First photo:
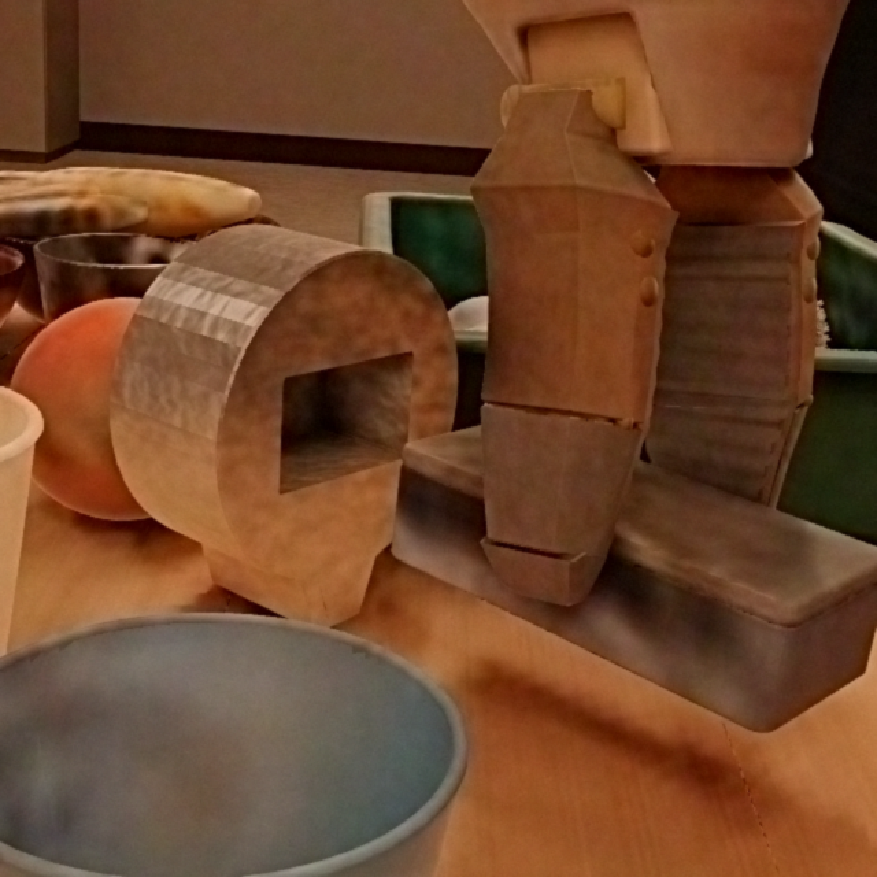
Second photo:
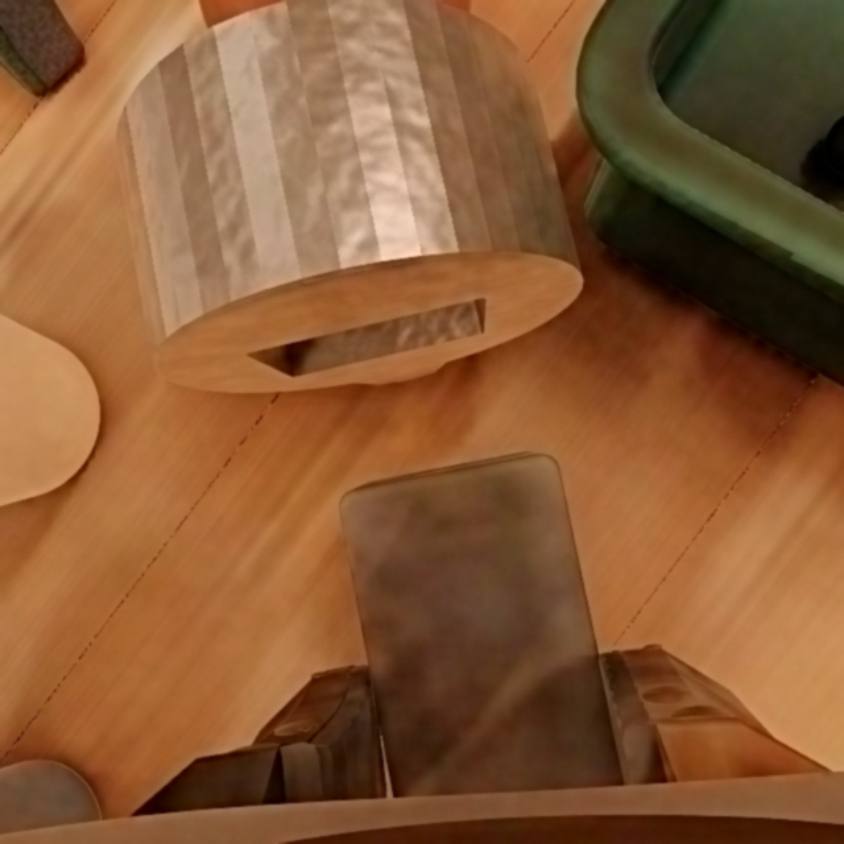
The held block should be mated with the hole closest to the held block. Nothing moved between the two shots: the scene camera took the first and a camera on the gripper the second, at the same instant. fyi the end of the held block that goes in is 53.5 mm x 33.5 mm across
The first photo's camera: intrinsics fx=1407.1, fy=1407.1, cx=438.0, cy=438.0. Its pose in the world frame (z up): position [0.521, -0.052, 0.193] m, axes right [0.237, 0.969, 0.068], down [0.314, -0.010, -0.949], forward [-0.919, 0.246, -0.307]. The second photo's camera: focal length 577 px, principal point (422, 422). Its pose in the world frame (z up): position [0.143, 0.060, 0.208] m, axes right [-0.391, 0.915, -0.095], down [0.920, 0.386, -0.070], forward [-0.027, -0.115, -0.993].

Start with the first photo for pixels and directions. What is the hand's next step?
Tilt the held block's tail end 3° up in the image, pivoting on its leading end. Shift the held block 7 mm up in the image and 14 mm closer to the camera. Then slide it straight in.
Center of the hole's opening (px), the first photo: (348, 420)
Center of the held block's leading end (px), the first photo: (453, 481)
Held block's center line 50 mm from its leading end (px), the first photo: (590, 539)
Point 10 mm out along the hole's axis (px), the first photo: (372, 428)
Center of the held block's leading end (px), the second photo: (446, 468)
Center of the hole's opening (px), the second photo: (376, 342)
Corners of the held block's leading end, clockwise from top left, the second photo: (338, 492), (362, 482), (534, 449), (552, 451)
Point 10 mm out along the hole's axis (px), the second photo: (384, 381)
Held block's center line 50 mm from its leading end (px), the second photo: (483, 658)
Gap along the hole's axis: 34 mm
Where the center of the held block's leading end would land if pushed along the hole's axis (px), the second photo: (419, 343)
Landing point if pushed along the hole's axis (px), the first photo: (369, 451)
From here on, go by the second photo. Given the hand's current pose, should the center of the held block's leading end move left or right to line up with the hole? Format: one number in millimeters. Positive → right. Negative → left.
-11
